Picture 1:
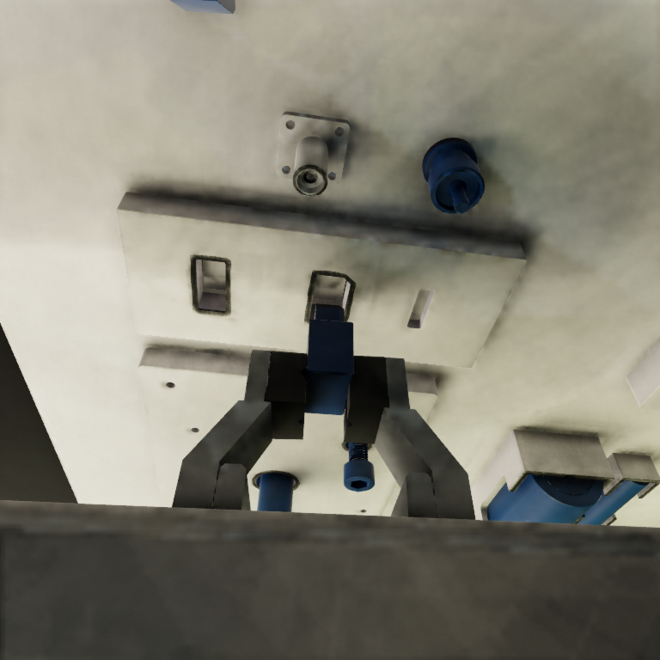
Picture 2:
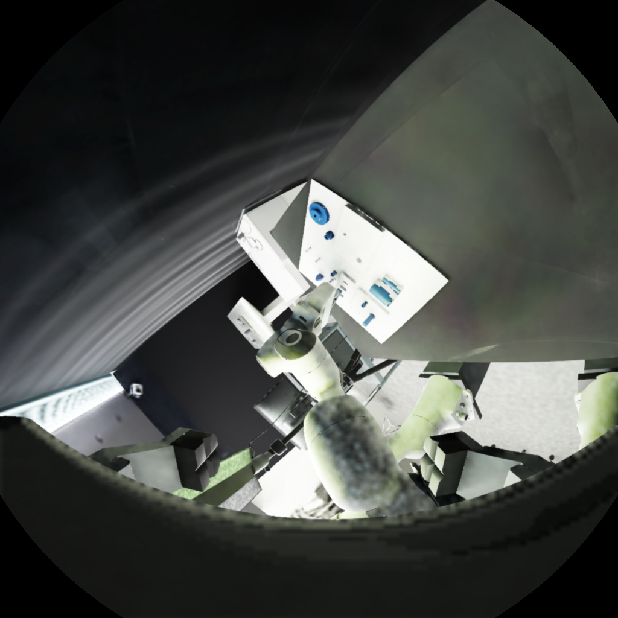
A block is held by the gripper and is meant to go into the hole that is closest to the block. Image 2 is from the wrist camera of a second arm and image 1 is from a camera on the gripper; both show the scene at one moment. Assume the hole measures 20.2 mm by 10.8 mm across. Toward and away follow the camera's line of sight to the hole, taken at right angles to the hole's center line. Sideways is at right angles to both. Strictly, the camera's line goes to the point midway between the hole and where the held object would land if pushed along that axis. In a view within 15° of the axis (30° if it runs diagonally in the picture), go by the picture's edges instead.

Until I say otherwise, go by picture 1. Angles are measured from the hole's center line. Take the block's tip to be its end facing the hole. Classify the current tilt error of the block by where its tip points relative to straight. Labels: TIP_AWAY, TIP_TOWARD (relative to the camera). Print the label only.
TIP_TOWARD

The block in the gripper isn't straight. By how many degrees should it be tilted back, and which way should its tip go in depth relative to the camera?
6°, tip away from the camera

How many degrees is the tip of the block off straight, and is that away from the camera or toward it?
6°, toward the camera

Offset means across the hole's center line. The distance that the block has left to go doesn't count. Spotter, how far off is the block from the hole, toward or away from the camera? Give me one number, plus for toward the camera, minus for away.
+2.6 mm

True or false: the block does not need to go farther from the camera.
False
